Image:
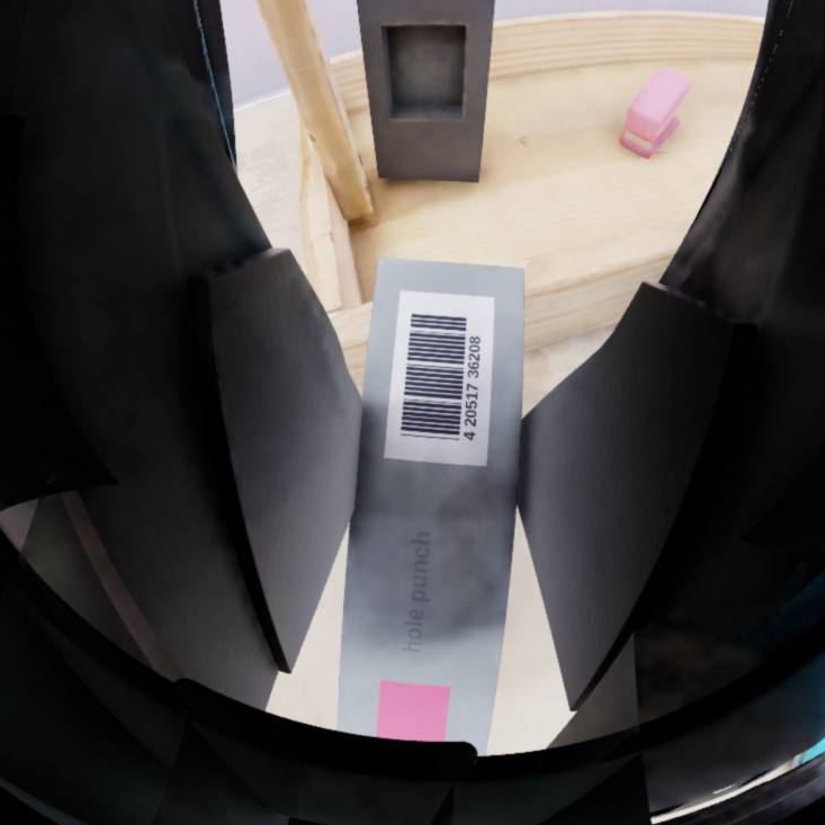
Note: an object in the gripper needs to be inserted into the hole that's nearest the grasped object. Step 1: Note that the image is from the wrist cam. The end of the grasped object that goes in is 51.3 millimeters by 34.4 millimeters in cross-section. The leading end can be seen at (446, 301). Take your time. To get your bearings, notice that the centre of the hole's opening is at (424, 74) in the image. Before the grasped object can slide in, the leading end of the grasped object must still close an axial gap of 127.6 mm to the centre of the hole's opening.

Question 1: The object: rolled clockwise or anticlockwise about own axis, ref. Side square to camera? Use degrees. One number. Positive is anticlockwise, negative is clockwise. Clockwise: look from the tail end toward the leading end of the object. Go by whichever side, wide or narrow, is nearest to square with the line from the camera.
-1
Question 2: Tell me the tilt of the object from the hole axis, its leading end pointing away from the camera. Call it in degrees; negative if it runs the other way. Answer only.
-9
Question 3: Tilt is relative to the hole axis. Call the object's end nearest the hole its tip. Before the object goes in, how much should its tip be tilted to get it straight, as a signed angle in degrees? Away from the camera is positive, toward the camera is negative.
+9°
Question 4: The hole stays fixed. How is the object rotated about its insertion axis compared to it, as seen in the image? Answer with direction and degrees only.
clockwise 2 degrees
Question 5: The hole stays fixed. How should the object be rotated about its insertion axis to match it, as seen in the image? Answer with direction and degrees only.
counterclockwise 2 degrees
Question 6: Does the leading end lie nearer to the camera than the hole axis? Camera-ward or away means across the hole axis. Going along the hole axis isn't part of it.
yes
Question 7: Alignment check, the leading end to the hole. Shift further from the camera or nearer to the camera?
further
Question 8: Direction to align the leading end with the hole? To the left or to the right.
left
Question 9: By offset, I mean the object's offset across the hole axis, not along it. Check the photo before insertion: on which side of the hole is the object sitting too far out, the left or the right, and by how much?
The right, 18 mm
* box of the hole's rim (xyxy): [380, 24, 466, 120]
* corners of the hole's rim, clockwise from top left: (380, 24), (466, 25), (461, 120), (388, 118)
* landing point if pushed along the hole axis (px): (461, 75)
